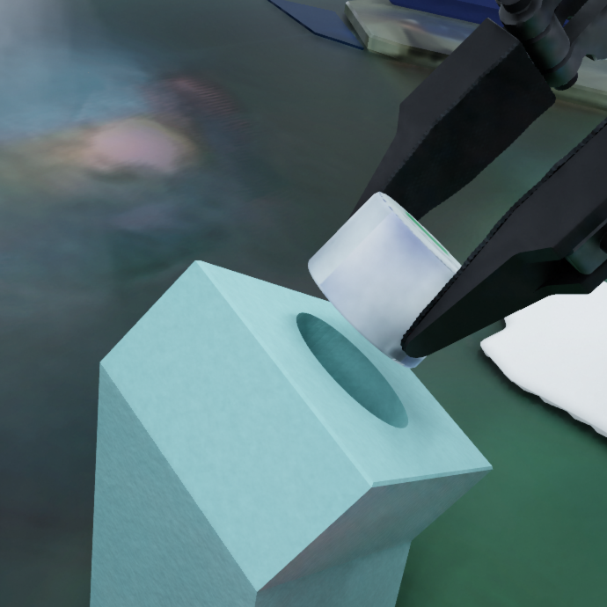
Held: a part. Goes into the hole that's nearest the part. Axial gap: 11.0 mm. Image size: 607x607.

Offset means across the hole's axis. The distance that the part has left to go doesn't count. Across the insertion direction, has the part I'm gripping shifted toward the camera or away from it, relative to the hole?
It has shifted toward the camera.

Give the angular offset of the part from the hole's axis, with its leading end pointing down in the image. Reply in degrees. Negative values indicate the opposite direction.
0

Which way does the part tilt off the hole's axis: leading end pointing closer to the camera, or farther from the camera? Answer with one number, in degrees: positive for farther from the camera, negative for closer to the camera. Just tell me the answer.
-1

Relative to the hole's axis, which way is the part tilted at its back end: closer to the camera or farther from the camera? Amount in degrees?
1° farther

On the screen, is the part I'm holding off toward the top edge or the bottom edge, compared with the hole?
top

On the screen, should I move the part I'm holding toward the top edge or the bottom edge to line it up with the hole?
bottom

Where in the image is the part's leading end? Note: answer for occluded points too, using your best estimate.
(361, 314)

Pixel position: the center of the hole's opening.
(353, 369)

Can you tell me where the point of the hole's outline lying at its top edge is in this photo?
(299, 313)

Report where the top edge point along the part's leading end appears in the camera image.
(308, 261)

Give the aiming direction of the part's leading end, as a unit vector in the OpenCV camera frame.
[-0.69, 0.69, 0.22]

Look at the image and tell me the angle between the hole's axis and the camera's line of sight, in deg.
76

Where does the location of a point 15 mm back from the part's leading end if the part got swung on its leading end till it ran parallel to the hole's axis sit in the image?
(411, 265)

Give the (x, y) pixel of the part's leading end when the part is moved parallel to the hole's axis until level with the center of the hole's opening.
(326, 349)

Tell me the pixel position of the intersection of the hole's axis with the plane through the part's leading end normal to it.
(388, 335)
